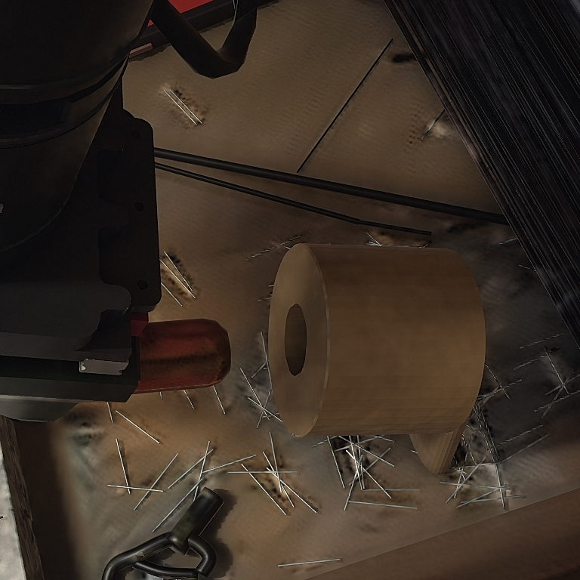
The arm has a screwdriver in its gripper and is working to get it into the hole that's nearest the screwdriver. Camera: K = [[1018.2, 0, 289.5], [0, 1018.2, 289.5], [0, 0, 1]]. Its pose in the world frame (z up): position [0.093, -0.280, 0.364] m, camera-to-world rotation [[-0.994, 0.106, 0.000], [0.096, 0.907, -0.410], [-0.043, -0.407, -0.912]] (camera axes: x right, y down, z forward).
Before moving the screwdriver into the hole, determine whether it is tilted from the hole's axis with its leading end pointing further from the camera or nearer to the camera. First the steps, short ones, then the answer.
If it were straight, the screwdriver would be seen about 75° from end-on
It's seen about 84° from end-on
Its back end leans 84 - 75 = 9° further from the camera, so its leading end points nearer to the camera
So: nearer
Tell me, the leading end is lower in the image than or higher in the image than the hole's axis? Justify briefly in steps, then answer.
Leading end at [231, 350], hole at [295, 339]
Gap along the axis ≈ 17.5 mm
Pushed straight in, it lands at [286, 350]
Its miss has a component of 10.9 px toward the bottom of the picture
Scale that way ≈ 3.32 px/mm
Offset = 10.9 / 3.32 = 3.3 mm
So: lower
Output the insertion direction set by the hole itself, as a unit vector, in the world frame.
[-0.94, -0.02, -0.33]
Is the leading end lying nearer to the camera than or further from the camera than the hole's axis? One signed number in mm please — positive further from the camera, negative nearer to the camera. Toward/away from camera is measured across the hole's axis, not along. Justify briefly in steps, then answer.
Leading end at [231, 350], hole at [295, 339]
Gap along the axis ≈ 17.5 mm
Pushed straight in, it lands at [286, 350]
Its miss has a component of 8.3 px further from the camera
Scale that way ≈ 1.02 px/mm
Offset = 8.3 / 1.02 = 8.1 mm
So: +8.1
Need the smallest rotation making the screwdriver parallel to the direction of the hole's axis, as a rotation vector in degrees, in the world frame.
[1, -10, -1]
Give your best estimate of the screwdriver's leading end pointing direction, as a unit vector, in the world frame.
[-0.99, -0.04, -0.16]
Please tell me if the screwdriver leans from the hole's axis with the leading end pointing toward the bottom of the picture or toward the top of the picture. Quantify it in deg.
5 degrees up
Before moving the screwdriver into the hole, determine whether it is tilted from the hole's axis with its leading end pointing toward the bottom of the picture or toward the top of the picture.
up
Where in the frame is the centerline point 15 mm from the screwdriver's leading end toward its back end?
[181, 354]
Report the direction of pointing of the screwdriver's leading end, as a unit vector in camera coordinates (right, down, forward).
[0.98, -0.08, 0.16]
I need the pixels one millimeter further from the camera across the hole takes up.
1.0
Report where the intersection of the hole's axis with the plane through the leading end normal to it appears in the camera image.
[238, 339]
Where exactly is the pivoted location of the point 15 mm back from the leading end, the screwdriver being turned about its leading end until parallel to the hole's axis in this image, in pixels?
[182, 350]
